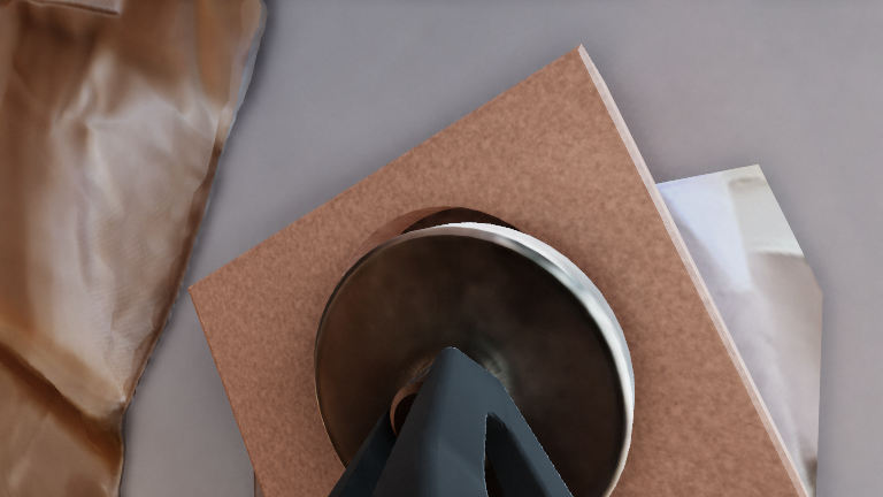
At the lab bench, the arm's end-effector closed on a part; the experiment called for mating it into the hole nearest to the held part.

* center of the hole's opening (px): (445,346)
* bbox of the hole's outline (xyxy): [331, 206, 588, 484]
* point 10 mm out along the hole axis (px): (427,356)
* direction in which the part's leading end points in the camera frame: [0.38, -0.11, 0.92]

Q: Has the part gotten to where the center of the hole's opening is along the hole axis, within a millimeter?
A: no
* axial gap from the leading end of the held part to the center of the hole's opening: 8 mm
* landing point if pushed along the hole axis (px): (485,364)

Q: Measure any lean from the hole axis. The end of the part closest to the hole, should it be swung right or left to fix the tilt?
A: It should be swung right.

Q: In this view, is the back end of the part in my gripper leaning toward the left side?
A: No

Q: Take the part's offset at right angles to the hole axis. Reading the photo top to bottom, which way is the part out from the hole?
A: Toward the bottom

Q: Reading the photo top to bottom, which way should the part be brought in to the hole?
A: Toward the top

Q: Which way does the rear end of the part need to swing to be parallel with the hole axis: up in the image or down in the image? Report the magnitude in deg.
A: 3° up
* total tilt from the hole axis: 4°
